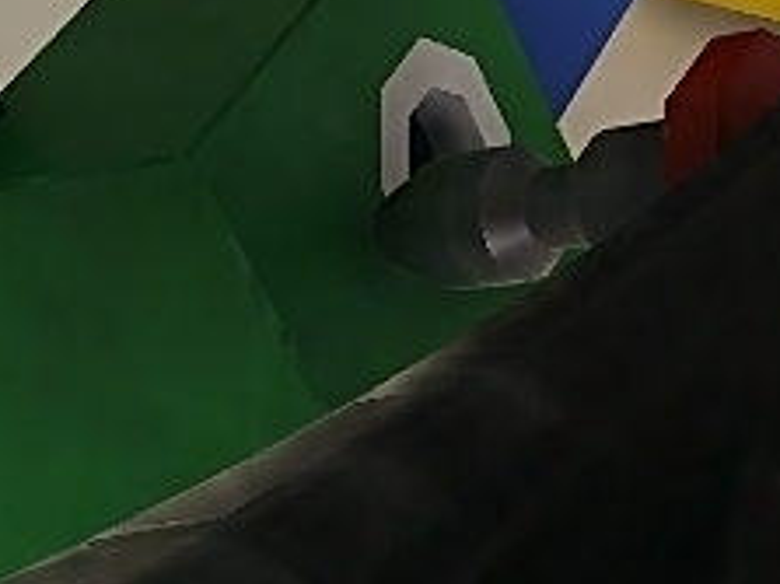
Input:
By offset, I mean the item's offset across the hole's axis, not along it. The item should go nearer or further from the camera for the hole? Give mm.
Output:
Further, 7 mm.
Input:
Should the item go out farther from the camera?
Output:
Yes
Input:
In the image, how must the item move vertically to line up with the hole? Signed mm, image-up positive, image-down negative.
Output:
+3 mm
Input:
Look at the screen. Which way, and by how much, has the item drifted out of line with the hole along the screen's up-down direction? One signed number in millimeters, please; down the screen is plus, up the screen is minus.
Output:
+3 mm
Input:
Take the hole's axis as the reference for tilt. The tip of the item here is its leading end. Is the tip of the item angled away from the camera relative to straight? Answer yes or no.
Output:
yes
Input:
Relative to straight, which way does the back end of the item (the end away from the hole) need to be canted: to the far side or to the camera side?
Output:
Far side
